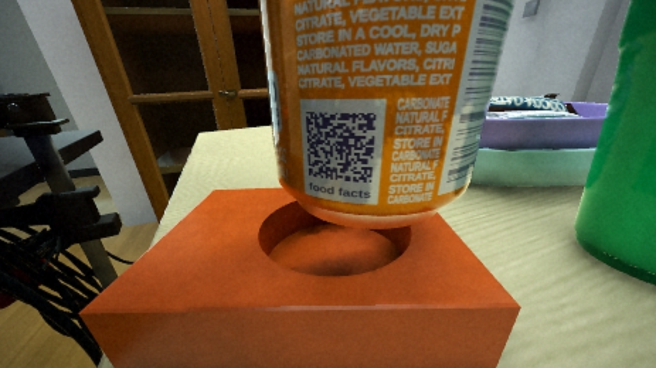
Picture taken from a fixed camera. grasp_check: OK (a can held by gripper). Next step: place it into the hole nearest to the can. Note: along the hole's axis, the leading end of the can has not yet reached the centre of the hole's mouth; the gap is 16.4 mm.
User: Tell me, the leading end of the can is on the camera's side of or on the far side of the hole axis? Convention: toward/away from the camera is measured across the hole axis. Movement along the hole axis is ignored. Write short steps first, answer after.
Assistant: Leading end at x=365, y=193, hole at x=333, y=224
Gap along the axis ≈ 16.4 mm
Pushed straight in, it lands at x=364, y=234
Its miss has a component of 10.0 px towards the camera
Scale that way ≈ 1.4 px/mm
Offset = 10.0 / 1.4 = 7.1 mm
Final answer: camera's side

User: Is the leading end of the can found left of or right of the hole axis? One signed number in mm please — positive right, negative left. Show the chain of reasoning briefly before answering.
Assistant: Leading end at x=365, y=193, hole at x=333, y=224
Gap along the axis ≈ 16.4 mm
Pushed straight in, it lands at x=364, y=234
Its miss has a component of 30.6 px right
Scale that way ≈ 2.64 px/mm
Offset = 30.6 / 2.64 = 11.6 mm
Final answer: 11.6

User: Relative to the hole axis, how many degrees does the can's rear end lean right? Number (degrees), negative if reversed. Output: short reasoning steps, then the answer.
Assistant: Leading end at x=365, y=193
30 mm back along its center line: x=371, y=97
If it were straight, that would be at x=368, y=97
The difference has a component of 3.0 px right
At about 3.57 px/mm, that's 3.0 / 3.57 = 0.8 mm
Its rear end leans asin(0.8 / 30) = 2° that way, so its leading end points left
Final answer: 2
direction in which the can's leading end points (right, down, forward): [0.02, 0.91, 0.42]
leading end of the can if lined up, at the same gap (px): x=332, y=186
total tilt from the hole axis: 2°
